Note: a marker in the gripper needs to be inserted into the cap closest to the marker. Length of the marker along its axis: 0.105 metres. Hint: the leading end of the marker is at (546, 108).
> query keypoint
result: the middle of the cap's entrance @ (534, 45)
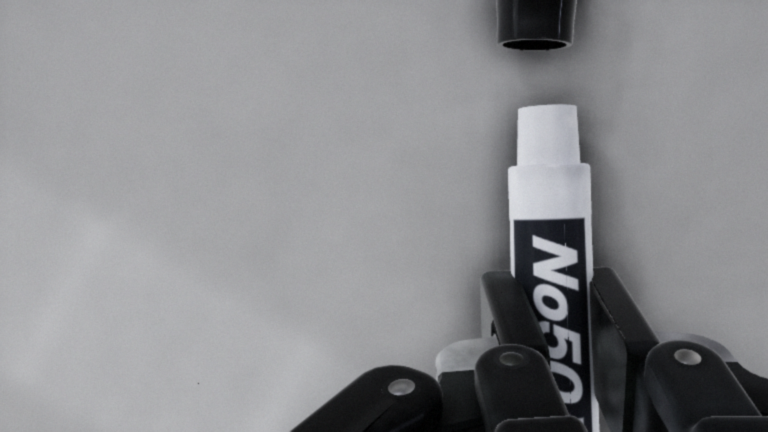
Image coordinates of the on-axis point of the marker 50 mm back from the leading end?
(553, 345)

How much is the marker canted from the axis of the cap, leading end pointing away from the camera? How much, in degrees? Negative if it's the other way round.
1

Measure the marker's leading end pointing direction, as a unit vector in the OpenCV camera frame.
[-0.03, -1.00, -0.02]

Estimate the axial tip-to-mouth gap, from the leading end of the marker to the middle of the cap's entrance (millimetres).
13.1 mm

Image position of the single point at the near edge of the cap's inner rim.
(534, 39)

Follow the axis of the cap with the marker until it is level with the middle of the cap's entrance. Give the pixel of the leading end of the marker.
(549, 45)

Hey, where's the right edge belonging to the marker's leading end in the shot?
(576, 106)

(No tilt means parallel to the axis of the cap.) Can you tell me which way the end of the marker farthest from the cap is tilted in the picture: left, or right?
Right

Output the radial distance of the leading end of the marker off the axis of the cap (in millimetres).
3.1 mm
